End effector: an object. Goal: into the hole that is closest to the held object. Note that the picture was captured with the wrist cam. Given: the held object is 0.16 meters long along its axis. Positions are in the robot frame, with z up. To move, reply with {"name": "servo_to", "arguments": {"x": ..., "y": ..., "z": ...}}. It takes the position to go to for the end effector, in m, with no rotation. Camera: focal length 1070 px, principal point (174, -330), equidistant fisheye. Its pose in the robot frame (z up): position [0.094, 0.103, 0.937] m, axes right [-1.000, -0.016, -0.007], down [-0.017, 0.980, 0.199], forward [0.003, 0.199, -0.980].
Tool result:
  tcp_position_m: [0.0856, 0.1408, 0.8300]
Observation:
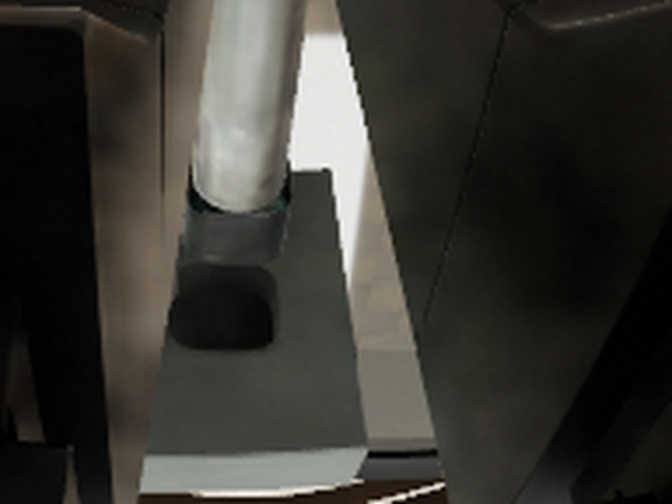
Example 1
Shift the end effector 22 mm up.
{"name": "servo_to", "arguments": {"x": 0.0856, "y": 0.1408, "z": 0.8520}}
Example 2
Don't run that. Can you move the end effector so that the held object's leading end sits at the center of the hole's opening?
{"name": "servo_to", "arguments": {"x": 0.0861, "y": 0.1615, "z": 0.8258}}
